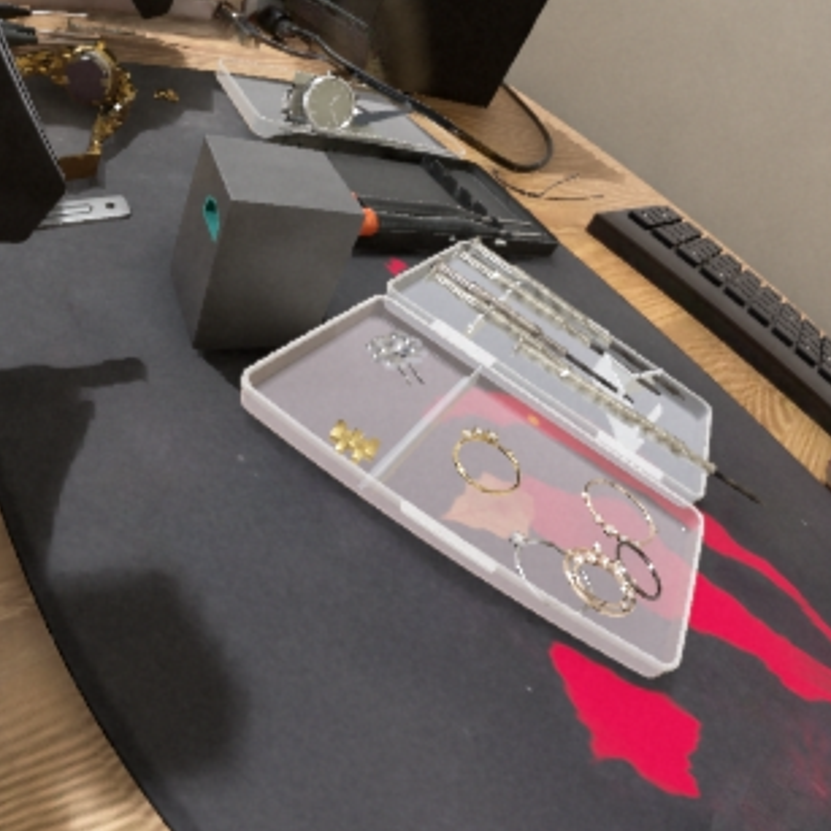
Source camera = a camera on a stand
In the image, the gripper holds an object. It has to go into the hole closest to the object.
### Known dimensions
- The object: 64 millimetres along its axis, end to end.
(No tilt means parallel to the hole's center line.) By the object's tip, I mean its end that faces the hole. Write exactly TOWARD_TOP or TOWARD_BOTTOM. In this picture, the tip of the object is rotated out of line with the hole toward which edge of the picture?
TOWARD_TOP
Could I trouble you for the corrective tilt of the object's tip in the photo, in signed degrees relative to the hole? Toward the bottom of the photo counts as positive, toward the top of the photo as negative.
+9°
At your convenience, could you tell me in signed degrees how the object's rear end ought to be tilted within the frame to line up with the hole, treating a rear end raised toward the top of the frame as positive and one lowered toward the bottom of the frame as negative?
+9°
